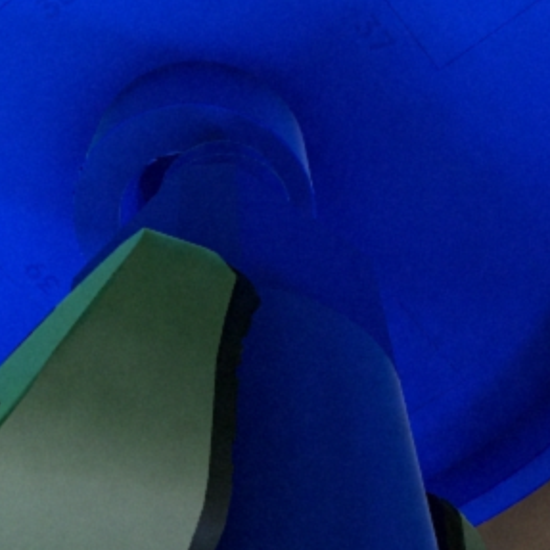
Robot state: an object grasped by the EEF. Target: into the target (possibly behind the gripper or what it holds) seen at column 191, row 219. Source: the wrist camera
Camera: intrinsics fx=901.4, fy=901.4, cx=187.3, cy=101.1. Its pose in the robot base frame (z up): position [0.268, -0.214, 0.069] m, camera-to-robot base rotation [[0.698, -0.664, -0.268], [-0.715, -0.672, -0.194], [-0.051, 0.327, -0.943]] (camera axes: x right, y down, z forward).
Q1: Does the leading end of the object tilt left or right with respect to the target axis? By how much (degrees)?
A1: left, 2°
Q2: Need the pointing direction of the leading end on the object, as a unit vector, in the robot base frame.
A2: [0.12, 0.16, -0.98]
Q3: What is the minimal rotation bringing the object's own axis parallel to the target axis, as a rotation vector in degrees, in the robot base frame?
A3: [-9, 7, 0]
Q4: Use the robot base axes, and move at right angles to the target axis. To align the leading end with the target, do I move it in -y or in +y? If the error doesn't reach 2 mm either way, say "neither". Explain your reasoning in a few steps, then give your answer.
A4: Move right ≈ -5.0 mm, along [0.65, -0.76, 0.00]
Move away from the camera ≈ 10.5 mm, along [-0.76, -0.65, 0.00]
y: -5.0 × -0.76 + 10.5 × -0.65 = -3.0 mm
Final answer: -y
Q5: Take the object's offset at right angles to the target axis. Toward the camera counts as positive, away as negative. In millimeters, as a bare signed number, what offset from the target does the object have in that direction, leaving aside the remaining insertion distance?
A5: 10.5
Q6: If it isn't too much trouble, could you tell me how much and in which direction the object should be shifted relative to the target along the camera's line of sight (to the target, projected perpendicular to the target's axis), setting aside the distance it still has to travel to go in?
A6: 10.5 mm away from the camera
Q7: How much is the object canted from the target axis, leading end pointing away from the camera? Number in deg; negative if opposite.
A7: -11
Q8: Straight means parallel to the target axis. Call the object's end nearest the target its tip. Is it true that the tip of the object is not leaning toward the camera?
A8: No
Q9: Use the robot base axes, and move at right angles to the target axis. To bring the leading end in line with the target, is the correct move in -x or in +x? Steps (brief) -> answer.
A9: Move right ≈ -5.0 mm, along [0.65, -0.76, 0.00]
Move away from the camera ≈ 10.5 mm, along [-0.76, -0.65, 0.00]
x: -5.0 × 0.65 + 10.5 × -0.76 = -11.2 mm
Final answer: -x
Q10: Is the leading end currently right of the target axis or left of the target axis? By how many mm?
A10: right, 5.0 mm
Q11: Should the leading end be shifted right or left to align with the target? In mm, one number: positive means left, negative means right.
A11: 5.0
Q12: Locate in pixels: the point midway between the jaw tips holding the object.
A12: [227, 403]
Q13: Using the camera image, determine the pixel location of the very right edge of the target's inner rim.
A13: [264, 225]
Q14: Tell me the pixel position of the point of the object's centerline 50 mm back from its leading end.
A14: [226, 421]
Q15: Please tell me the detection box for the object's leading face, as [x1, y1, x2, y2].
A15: [171, 135, 275, 221]
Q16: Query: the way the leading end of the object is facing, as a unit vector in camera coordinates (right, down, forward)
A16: [0.03, -0.51, 0.86]
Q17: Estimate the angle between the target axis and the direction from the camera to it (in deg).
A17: 27°
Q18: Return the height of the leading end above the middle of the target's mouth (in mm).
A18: 5.2 mm
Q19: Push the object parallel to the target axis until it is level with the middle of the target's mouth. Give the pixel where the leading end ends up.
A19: [223, 167]
